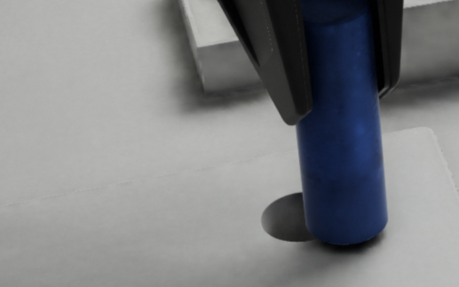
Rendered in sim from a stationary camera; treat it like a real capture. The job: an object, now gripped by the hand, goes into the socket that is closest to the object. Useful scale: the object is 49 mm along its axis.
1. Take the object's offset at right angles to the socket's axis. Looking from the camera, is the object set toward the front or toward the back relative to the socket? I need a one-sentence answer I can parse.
It is set toward the front.
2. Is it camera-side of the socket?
Yes.
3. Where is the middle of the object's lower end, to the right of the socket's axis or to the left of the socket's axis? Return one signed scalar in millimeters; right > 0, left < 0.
8
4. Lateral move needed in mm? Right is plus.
-8 mm
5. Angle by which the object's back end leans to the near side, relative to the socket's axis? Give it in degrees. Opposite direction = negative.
0
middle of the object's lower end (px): (347, 222)
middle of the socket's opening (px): (302, 216)
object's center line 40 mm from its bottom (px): (330, 44)
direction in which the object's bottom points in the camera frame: [0.08, 0.80, 0.60]
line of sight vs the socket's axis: 55 degrees
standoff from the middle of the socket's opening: 2 mm
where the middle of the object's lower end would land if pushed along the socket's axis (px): (348, 230)
